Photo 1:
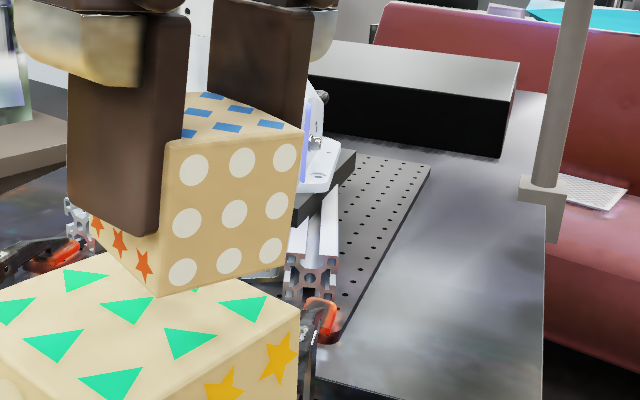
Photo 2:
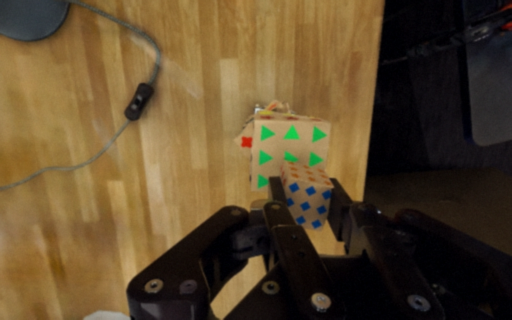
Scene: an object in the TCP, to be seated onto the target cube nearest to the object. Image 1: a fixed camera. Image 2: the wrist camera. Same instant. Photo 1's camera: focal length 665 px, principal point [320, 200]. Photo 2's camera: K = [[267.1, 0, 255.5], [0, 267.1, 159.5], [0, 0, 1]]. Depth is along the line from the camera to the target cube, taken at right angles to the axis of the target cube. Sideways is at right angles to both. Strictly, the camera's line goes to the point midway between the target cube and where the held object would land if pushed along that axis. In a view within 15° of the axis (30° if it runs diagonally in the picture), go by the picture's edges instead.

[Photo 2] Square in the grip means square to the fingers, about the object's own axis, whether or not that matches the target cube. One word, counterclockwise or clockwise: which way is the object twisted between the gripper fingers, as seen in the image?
clockwise
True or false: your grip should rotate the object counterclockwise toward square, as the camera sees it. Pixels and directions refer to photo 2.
True
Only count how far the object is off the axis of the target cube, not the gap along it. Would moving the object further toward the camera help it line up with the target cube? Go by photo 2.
Yes
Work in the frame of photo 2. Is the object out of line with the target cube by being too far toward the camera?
No
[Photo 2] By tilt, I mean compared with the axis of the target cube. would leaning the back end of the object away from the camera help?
no
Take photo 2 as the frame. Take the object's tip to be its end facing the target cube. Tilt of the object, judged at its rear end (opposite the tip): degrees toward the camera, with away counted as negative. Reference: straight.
-4.4°
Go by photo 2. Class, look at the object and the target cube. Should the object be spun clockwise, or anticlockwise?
anticlockwise
